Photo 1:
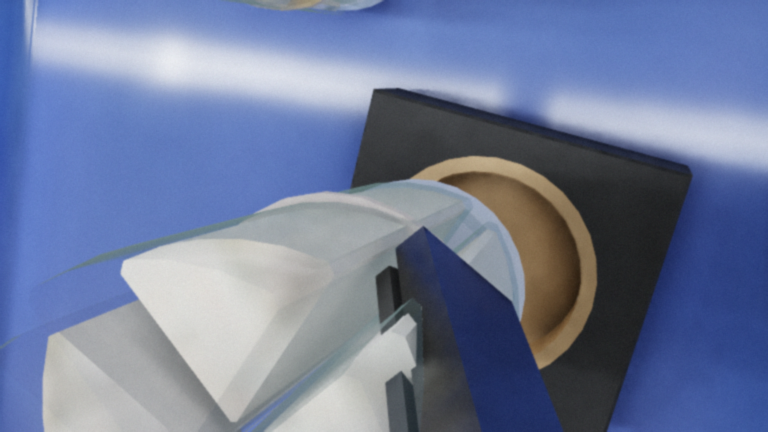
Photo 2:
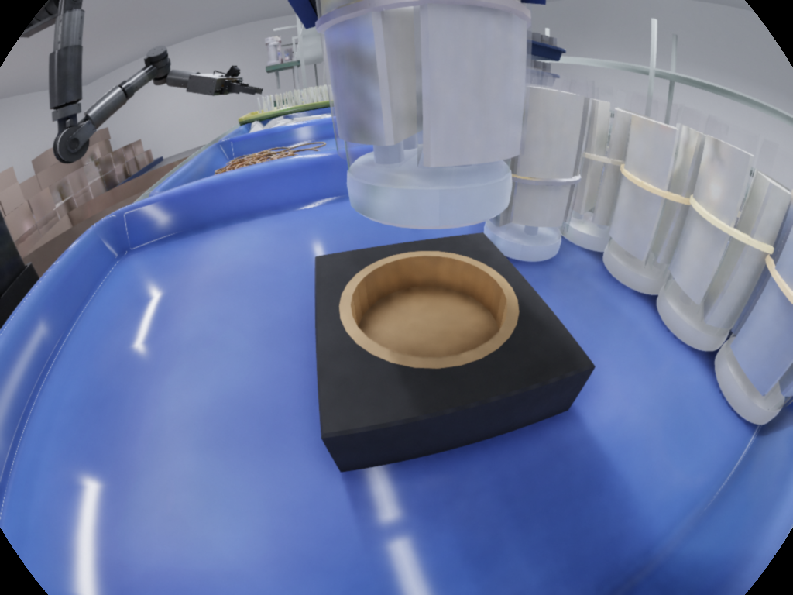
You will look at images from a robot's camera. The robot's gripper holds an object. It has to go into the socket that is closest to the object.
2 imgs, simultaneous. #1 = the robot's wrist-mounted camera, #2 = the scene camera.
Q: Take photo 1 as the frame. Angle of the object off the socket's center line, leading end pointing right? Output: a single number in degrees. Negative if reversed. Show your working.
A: Leading end at [420, 282]
50 mm back along its center line: [302, 384]
If it were straight, that would be at [308, 383]
The difference has a component of 6.6 px left
At about 8.1 px/mm, that's 6.6 / 8.1 = 0.8 mm
Its back end leans asin(0.8 / 50) = 1° that way, so its leading end points right
So: 1
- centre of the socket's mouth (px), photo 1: [478, 271]
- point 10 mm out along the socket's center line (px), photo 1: [467, 282]
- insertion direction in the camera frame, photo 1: [0.30, -0.15, 0.94]
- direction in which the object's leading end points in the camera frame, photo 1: [0.32, -0.16, 0.94]
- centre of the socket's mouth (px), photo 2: [429, 296]
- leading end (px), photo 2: [429, 197]
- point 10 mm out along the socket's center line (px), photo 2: [430, 263]
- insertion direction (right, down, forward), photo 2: [0.05, 0.78, 0.63]
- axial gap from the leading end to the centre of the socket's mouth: 24.3 mm
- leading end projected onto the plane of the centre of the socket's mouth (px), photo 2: [428, 282]
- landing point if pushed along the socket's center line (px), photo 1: [451, 254]

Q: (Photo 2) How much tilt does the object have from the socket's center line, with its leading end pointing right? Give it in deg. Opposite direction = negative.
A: 1
